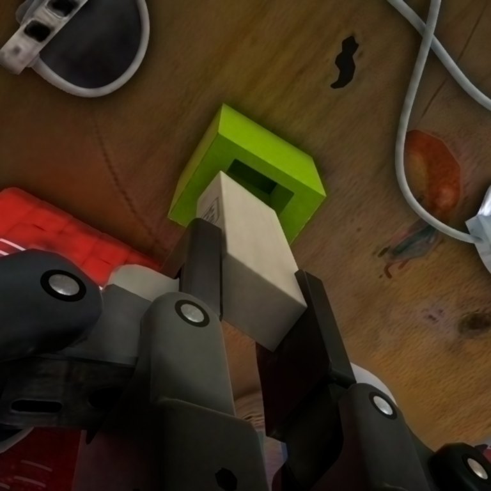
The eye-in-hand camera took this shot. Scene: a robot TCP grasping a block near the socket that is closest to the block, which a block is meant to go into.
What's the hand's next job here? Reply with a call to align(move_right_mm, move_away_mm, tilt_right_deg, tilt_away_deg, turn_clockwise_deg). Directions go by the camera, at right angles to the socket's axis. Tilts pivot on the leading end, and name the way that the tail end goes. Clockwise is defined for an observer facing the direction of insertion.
align(6.6, 0.2, -4, 7, -7)

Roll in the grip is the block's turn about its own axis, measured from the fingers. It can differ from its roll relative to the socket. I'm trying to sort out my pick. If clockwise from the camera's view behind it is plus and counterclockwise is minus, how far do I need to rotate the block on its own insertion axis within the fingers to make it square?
-7°

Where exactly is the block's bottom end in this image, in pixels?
(236, 205)

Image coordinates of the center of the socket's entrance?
(254, 192)

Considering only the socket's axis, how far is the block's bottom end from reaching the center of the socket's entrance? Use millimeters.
12.5 mm

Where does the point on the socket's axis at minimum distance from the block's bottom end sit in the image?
(255, 205)

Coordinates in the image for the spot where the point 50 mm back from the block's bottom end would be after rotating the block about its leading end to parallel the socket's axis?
(234, 282)

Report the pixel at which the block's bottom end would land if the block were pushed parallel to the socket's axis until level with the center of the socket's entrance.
(236, 192)
